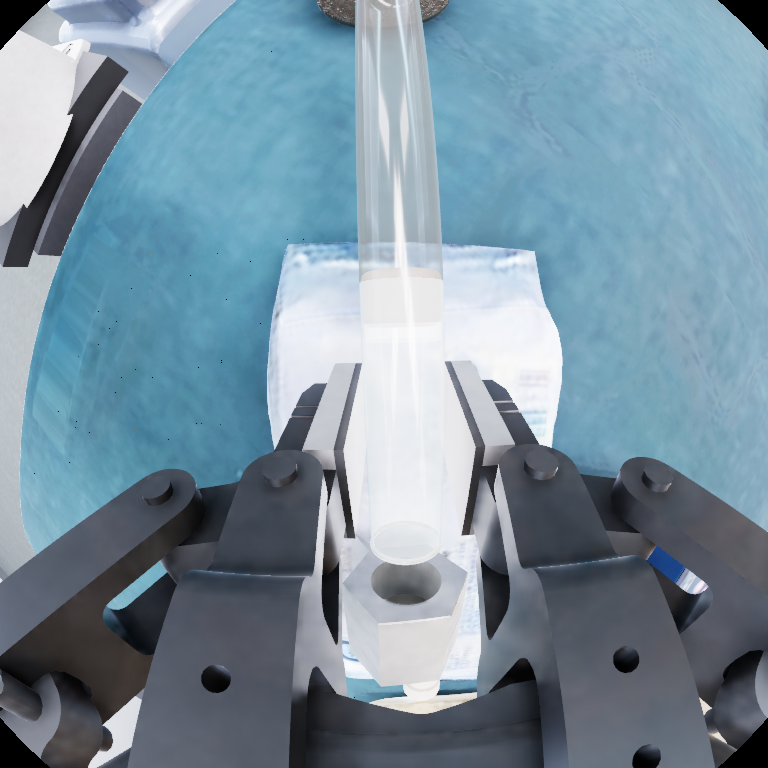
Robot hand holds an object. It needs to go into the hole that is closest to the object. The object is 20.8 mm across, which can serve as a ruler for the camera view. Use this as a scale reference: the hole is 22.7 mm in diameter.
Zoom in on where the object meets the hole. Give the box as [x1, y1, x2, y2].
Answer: [220, 230, 680, 690]
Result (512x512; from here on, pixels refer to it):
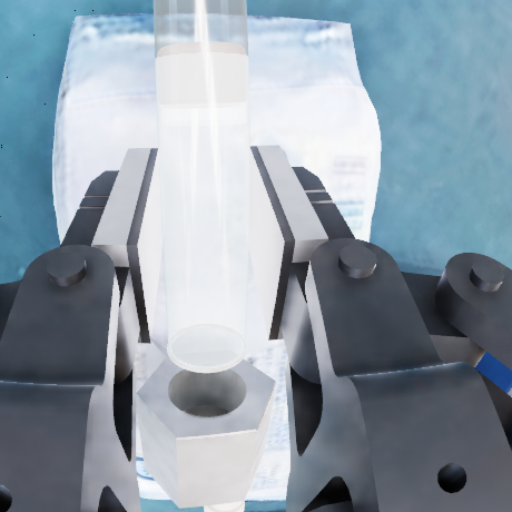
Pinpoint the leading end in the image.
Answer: (206, 348)
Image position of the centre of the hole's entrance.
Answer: (207, 389)
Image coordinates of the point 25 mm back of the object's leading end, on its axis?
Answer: (206, 263)
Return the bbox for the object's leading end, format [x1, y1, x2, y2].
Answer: [167, 327, 246, 373]
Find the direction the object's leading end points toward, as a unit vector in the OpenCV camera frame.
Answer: [0.03, 0.98, 0.19]
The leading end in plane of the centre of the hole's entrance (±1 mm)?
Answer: No
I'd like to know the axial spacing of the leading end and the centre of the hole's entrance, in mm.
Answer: 17
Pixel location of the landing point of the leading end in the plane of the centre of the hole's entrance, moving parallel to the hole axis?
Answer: (205, 393)
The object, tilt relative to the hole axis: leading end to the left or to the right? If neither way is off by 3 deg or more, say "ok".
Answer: ok
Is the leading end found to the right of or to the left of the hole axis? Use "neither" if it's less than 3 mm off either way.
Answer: neither
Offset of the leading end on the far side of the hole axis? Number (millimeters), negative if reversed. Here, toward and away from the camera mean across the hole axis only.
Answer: -2
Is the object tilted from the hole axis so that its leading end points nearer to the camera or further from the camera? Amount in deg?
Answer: 2 deg nearer
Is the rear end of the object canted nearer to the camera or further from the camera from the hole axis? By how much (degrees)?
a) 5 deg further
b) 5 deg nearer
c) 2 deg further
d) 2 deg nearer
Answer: c
